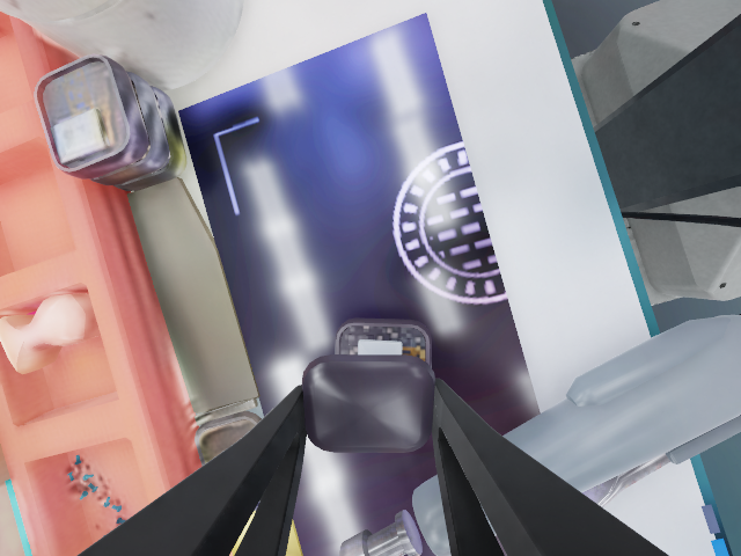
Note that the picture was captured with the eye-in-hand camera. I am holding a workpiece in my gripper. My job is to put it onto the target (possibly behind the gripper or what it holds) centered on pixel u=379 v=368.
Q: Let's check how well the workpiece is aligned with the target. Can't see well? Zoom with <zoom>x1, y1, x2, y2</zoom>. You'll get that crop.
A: <zoom>270, 290, 490, 510</zoom>
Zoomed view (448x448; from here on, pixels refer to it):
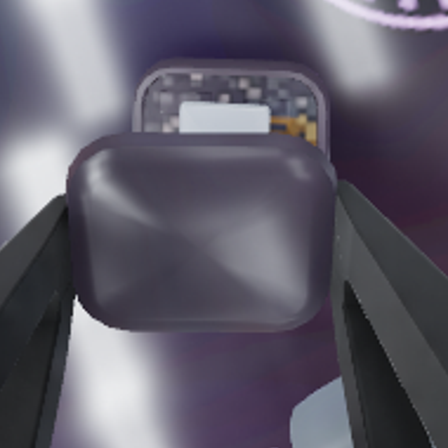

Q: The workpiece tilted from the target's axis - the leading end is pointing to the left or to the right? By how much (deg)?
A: Left, 10°

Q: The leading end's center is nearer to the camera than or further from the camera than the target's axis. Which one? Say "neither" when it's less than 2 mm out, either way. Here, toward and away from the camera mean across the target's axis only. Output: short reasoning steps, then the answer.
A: Leading end at [201, 230], target at [222, 159]
Gap along the axis ≈ 38.7 mm
Pushed straight on, it lands at [223, 157]
Its miss has a component of 2.0 px nearer to the camera
Scale that way ≈ 4.46 px/mm
Offset = 2.0 / 4.46 = 0.4 mm
Answer: neither

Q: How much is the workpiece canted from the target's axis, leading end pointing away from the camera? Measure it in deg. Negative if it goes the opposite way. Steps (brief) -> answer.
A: Leading end at [201, 230]
10 mm back along its center line: [200, 274]
If it were straight, that would be at [193, 258]
The difference has a component of 13.6 px further from the camera
At about 6.64 px/mm, that's 13.6 / 6.64 = 2.0 mm
Its tail end leans asin(2.0 / 10) = 12° that way, so its leading end points nearer to the camera
Answer: -12
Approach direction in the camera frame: [0.12, -0.02, 0.99]
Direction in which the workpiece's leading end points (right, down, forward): [0.01, -0.27, 0.96]
